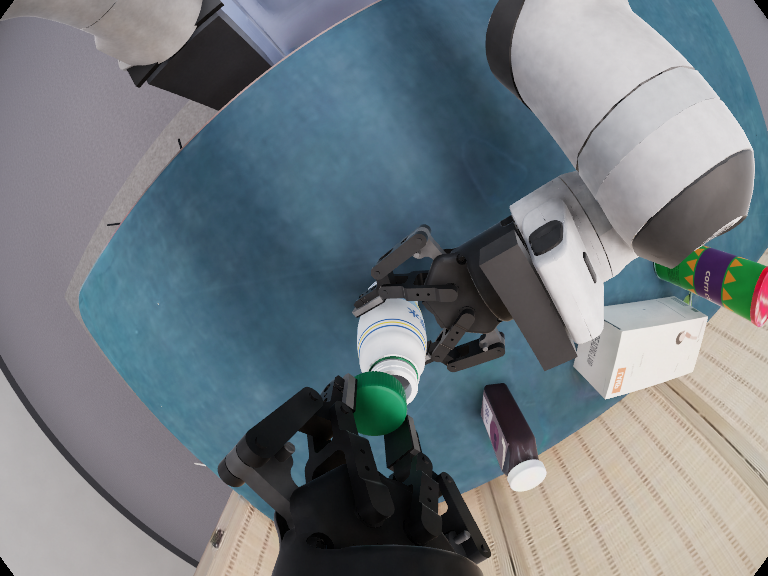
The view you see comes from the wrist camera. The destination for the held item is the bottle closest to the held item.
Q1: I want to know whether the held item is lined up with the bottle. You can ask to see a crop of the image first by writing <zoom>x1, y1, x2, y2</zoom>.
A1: <zoom>270, 320, 420, 470</zoom>
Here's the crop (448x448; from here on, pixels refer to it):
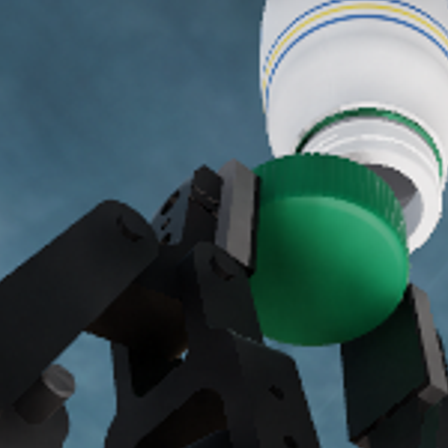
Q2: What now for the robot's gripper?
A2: Swing the held item's tail end 2° away from the camera, pivoting on its leading end. Shift the held item 12.7 mm right and 2.2 mm away from the camera. Then push it straight on.
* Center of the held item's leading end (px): (311, 232)
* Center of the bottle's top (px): (367, 209)
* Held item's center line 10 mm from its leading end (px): (311, 258)
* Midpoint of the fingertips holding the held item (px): (302, 268)
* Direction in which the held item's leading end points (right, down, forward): [-0.03, -0.26, 0.97]
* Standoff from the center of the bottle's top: 12.2 mm
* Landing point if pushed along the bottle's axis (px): (313, 201)
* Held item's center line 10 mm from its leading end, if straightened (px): (309, 259)
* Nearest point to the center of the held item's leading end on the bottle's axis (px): (368, 240)
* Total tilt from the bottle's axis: 3°
